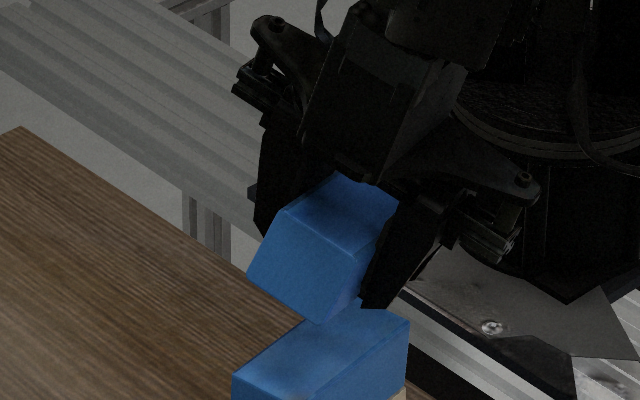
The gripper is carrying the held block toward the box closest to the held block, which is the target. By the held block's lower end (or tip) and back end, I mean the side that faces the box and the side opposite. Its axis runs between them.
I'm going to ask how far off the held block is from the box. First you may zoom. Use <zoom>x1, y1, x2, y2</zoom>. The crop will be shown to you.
<zoom>190, 120, 470, 400</zoom>
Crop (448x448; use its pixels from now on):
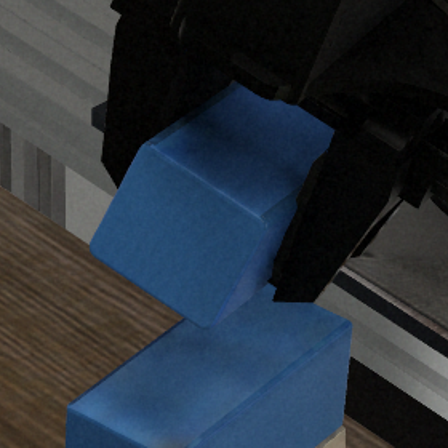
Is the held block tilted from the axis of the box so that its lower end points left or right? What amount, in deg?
Left, 21 deg
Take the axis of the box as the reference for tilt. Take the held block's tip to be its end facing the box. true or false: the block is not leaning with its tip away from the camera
true
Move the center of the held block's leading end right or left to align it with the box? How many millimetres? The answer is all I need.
Right, 0.3 mm
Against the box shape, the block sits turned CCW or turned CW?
CCW
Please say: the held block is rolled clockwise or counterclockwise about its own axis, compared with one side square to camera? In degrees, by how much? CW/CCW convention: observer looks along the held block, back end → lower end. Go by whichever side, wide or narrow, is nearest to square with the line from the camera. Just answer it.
Clockwise, 15 deg
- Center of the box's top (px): (212, 361)
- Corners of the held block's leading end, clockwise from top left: (84, 253), (221, 155), (336, 232), (206, 336)
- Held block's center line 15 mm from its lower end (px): (242, 185)
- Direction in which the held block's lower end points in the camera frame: [-0.38, 0.78, 0.50]
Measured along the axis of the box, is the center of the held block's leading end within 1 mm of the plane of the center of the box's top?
No
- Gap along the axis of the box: 31.2 mm
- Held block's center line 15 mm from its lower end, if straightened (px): (215, 182)
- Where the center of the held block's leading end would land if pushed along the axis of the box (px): (211, 361)
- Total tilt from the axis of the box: 21 deg
